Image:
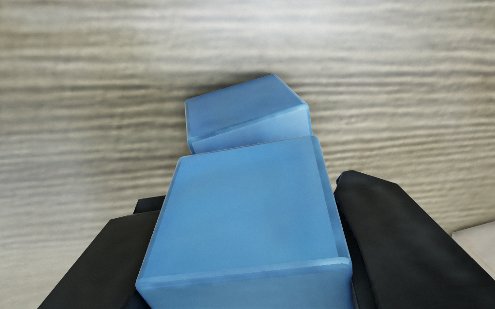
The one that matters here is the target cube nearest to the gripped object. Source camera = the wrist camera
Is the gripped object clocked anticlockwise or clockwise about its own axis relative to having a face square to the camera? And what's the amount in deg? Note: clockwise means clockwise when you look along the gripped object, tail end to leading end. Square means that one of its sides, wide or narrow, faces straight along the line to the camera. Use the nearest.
12 degrees anticlockwise
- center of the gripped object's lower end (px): (259, 194)
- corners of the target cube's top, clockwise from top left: (185, 140), (309, 102), (324, 200), (221, 233)
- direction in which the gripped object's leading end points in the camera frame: [0.03, -0.59, 0.80]

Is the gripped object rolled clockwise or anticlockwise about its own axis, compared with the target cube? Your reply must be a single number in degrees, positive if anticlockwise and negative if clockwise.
0

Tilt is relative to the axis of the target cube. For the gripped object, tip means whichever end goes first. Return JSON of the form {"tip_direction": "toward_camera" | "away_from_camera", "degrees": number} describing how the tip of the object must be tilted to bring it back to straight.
{"tip_direction": "away_from_camera", "degrees": 3}

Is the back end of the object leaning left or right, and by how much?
Left, 15°
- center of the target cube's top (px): (262, 173)

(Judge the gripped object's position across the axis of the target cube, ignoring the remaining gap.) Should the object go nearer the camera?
No

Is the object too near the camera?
Yes
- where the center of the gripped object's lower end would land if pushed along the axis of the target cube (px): (251, 173)

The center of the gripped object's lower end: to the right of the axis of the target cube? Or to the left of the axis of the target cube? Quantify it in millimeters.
2.6 mm left

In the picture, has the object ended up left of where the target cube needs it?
Yes
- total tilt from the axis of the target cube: 15 degrees
